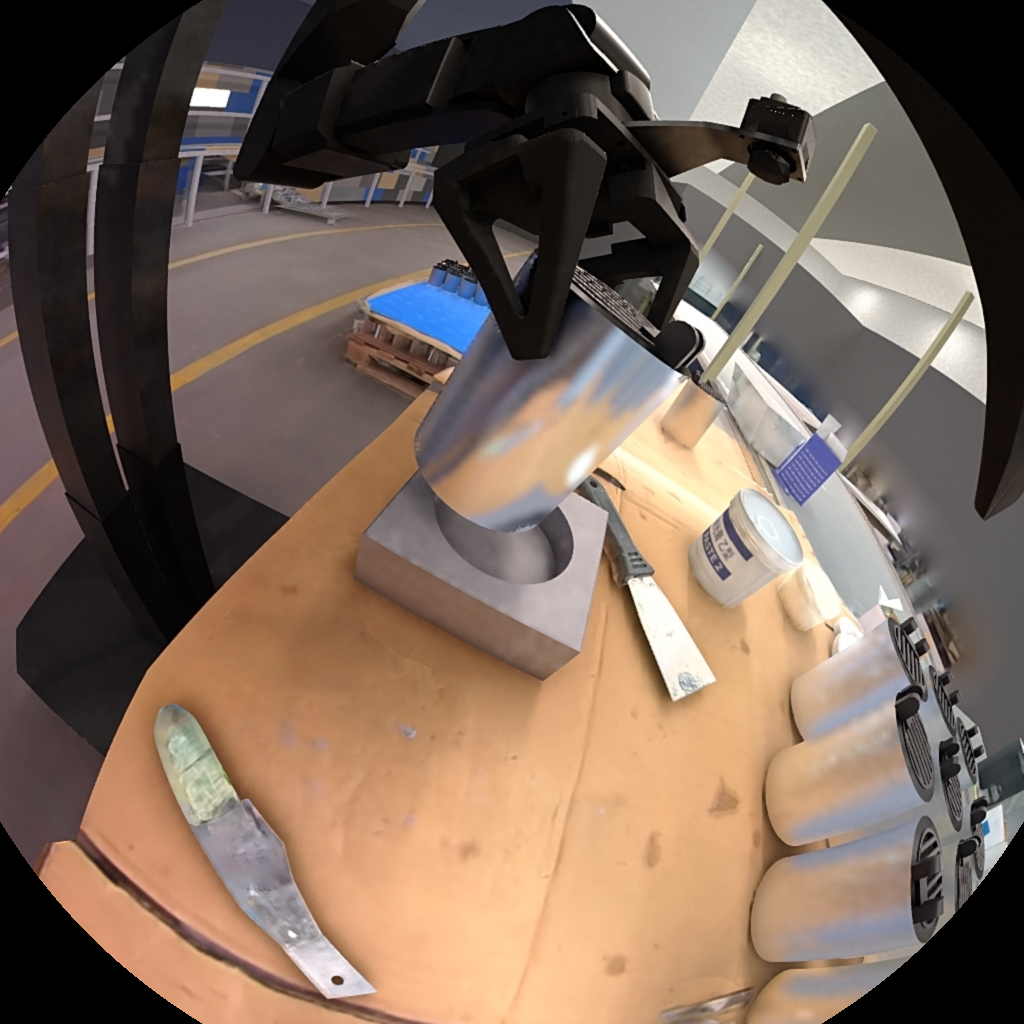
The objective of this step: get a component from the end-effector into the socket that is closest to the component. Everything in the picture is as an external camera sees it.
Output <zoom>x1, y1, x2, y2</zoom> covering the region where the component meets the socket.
<zoom>190, 110, 680, 600</zoom>
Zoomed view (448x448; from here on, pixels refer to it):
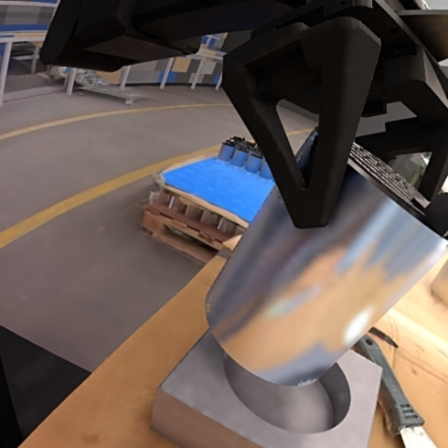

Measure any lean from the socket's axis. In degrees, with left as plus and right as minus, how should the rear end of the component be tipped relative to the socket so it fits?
+9.3°

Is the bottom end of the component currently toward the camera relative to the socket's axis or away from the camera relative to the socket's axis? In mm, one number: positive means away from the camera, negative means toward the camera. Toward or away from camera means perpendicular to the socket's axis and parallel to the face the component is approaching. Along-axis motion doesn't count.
6.9

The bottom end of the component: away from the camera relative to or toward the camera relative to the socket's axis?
away
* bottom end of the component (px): [269, 327]
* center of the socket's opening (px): [290, 374]
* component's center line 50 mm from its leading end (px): [318, 266]
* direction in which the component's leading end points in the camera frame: [-0.54, 0.57, 0.62]

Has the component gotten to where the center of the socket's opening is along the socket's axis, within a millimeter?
no
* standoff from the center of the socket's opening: 18.6 mm
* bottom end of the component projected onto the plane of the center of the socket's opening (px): [258, 348]
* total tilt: 9.4°
